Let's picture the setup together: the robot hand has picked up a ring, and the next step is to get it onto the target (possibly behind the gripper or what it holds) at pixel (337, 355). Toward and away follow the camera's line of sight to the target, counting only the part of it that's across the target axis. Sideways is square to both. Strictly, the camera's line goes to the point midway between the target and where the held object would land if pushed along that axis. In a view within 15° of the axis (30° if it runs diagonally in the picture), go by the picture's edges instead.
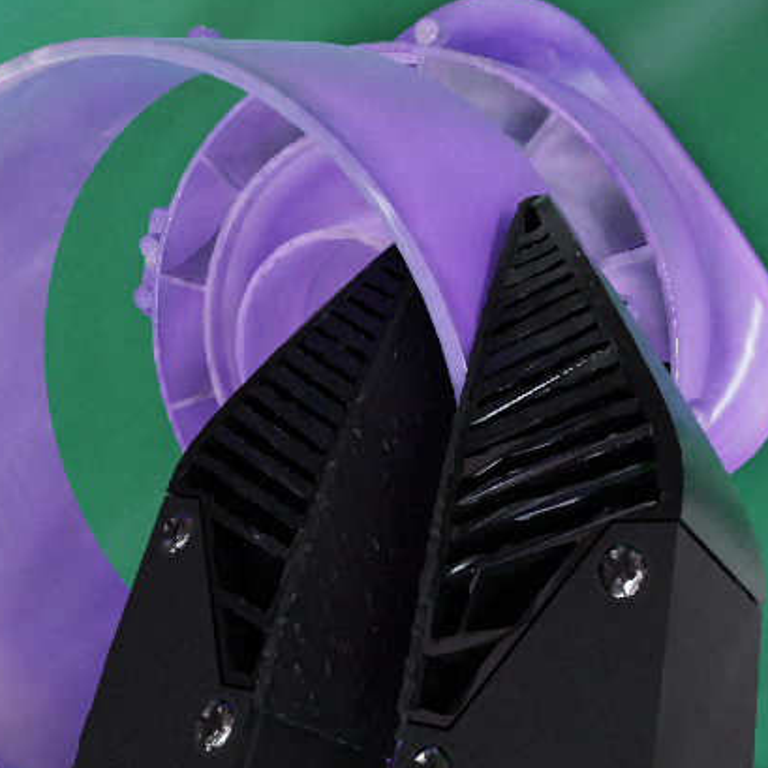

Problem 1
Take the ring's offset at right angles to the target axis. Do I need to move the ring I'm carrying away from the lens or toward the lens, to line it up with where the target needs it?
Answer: I need to move it toward the lens.
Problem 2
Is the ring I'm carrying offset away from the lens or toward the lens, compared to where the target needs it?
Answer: It's offset away from the lens.
